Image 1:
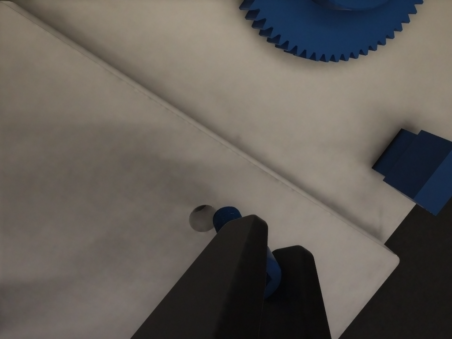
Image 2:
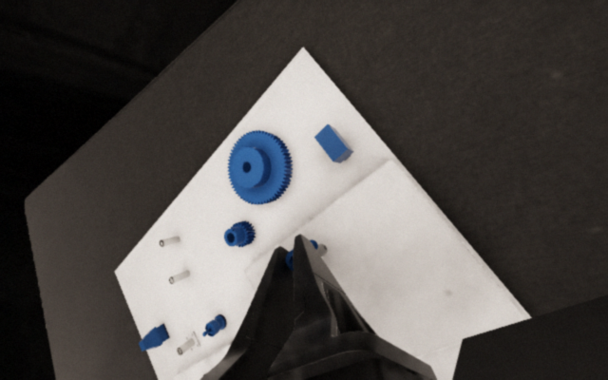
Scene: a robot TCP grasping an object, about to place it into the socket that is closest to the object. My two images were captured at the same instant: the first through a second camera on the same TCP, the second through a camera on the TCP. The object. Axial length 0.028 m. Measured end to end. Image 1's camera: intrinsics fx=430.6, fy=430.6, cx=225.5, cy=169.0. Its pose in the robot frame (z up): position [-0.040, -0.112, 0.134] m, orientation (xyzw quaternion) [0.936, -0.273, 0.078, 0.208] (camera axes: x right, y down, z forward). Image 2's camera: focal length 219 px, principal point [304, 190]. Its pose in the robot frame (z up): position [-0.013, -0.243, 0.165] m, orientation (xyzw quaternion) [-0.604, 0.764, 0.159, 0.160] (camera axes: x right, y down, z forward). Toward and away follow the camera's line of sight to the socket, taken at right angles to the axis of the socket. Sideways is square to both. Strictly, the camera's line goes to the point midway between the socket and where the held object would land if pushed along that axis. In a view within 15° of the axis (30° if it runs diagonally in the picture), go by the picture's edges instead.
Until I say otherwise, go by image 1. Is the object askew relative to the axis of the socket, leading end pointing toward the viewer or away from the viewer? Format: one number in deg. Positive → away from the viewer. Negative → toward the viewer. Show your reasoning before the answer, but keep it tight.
Leading end at [226, 217]
10 mm back along its center line: [235, 237]
If it were straight, that would be at [236, 235]
The difference has a component of 1.5 px away from the viewer
At about 3.23 px/mm, that's 1.5 / 3.23 = 0.5 mm
Its rear end leans asin(0.5 / 10) = 3° that way, so its leading end points toward the viewer
=> -3
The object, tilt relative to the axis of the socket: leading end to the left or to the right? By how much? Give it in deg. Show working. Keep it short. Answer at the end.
Leading end at [226, 217]
10 mm back along its center line: [235, 237]
If it were straight, that would be at [236, 235]
The difference has a component of 2.0 px to the left
At about 3.84 px/mm, that's 2.0 / 3.84 = 0.5 mm
Its rear end leans asin(0.5 / 10) = 3° that way, so its leading end points to the right
=> 3 degrees right
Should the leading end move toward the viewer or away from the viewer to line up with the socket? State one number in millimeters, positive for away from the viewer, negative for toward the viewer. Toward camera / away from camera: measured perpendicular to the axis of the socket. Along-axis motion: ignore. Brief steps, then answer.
Image 1: leading end at [226, 217], socket at [204, 218]
Image 2: leading end at [312, 245], socket at [321, 249]
Let g be the gap along the axis, d the offset away from image 1's camera, and s the offset to the right in image 1
s ≈ 5.9 mm
In image 1 it looks 2.5 mm out along the axis: 0.5 g + 0.87 d - 0.04 s = 2.5
In image 2 it looks 2.9 mm out along the axis: 0.47 g - 0.73 d - 0.5 s = 2.9
Solving: g = 9.2 mm, d = -2.1 mm
=> 2.1
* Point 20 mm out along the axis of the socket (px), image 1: [220, 253]
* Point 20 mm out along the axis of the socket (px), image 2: [309, 259]
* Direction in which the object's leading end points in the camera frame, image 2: [0.39, -0.10, 0.92]
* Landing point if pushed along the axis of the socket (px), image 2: [317, 241]
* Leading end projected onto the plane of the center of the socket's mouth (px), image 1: [218, 204]
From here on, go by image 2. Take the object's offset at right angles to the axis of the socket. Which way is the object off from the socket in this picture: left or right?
left
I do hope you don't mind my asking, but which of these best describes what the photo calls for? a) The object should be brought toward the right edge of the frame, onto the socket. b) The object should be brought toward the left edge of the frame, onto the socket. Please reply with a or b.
a
